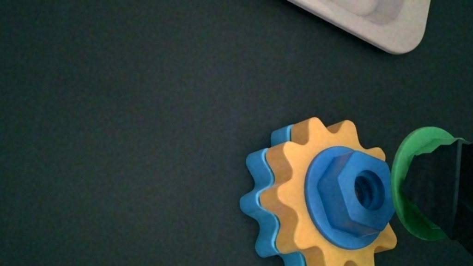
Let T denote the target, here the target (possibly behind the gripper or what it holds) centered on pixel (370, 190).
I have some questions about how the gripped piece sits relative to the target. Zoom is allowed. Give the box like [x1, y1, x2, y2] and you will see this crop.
[233, 26, 473, 266]
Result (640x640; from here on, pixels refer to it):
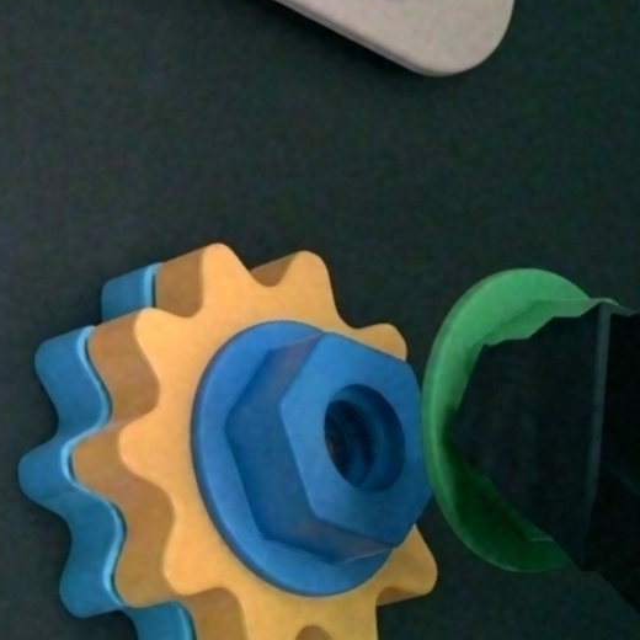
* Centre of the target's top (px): [366, 438]
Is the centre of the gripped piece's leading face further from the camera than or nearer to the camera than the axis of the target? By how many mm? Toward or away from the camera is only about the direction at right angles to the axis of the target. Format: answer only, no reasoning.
0.4 mm further
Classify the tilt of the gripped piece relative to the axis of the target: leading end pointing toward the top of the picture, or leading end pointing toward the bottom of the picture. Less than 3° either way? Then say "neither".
Up
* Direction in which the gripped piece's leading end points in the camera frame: [-0.64, 0.04, 0.77]
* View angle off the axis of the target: 46.3°
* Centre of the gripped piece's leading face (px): [521, 420]
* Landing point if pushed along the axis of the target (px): [376, 461]
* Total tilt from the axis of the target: 11.4°
